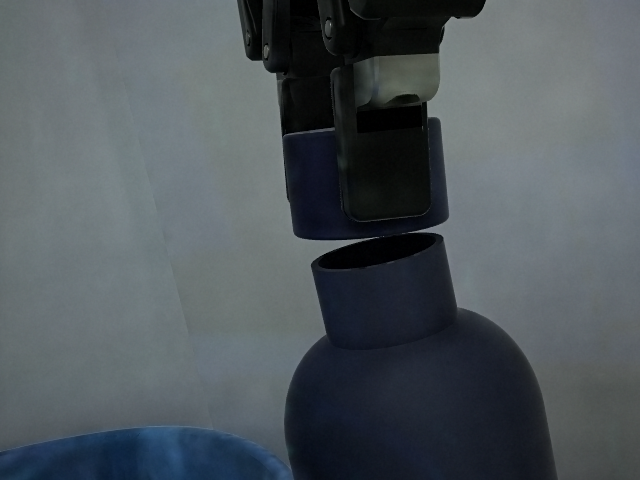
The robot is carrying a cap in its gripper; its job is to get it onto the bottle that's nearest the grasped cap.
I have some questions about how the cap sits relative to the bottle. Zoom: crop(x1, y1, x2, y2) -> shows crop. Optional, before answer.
crop(210, 130, 460, 380)
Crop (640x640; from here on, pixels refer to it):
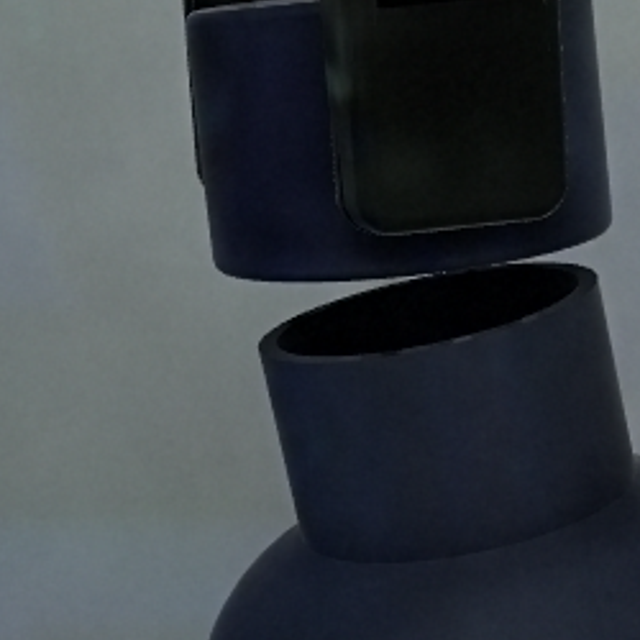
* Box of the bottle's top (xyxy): [258, 262, 598, 362]
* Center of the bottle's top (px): [426, 309]
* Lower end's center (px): [412, 248]
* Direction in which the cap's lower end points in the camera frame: [0.12, 0.98, 0.15]
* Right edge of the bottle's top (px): [598, 273]
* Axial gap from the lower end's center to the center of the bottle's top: 6.2 mm
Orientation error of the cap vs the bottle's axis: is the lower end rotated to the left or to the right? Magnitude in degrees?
6 degrees left
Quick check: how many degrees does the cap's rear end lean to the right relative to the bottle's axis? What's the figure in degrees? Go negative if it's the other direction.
+6
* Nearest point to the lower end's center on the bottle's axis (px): [414, 252]
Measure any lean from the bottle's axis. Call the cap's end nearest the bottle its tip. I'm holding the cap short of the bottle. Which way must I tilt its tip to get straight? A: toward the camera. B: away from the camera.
B
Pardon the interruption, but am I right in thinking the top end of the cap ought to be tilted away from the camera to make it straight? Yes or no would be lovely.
No
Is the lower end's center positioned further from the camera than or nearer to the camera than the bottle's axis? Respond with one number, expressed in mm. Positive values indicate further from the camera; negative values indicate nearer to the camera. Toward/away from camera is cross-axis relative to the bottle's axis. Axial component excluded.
+2.9
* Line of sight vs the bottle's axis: 78 degrees
